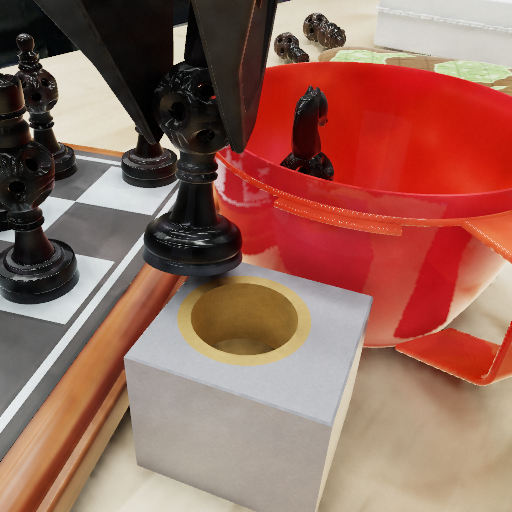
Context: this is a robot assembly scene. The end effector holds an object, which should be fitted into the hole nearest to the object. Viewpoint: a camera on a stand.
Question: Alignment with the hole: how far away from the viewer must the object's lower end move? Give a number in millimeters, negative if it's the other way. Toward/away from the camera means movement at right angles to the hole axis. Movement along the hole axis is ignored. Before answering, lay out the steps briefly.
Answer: Leading end at (193, 256), hole at (244, 316)
Gap along the axis ≈ 8.9 mm
Pushed straight in, it lands at (193, 278)
Its miss has a component of 37.4 px away from the viewer
Scale that way ≈ 2.06 px/mm
Offset = 37.4 / 2.06 = 18.2 mm
Answer: -18.2
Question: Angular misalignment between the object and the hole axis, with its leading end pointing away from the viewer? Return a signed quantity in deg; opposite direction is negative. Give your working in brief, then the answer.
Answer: If it were straight, the object would be seen about 55° from end-on
It's seen about 66° from end-on
Its top leans 66 - 55 = 11° away from the viewer, so its leading end points toward the viewer
Answer: -11
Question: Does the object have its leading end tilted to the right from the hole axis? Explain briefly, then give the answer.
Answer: Leading end at (193, 256)
50 mm back along its center line: (199, 90)
If it were straight, that would be at (190, 99)
The difference has a component of 7.7 px to the right
At about 3.75 px/mm, that's 7.7 / 3.75 = 2.1 mm
Its top leans asin(2.1 / 50) = 2° that way, so its leading end points to the left
Answer: no
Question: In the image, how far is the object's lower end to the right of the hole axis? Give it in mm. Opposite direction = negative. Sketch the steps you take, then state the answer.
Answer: Leading end at (193, 256), hole at (244, 316)
Gap along the axis ≈ 8.9 mm
Pushed straight in, it lands at (193, 278)
Its miss has a component of 51.8 px to the left
Scale that way ≈ 3.24 px/mm
Offset = 51.8 / 3.24 = 16.0 mm
Answer: -16.0
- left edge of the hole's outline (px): (190, 316)
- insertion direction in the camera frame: [-0.05, 0.82, 0.58]
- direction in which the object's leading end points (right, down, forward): [-0.08, 0.91, 0.40]
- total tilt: 12°
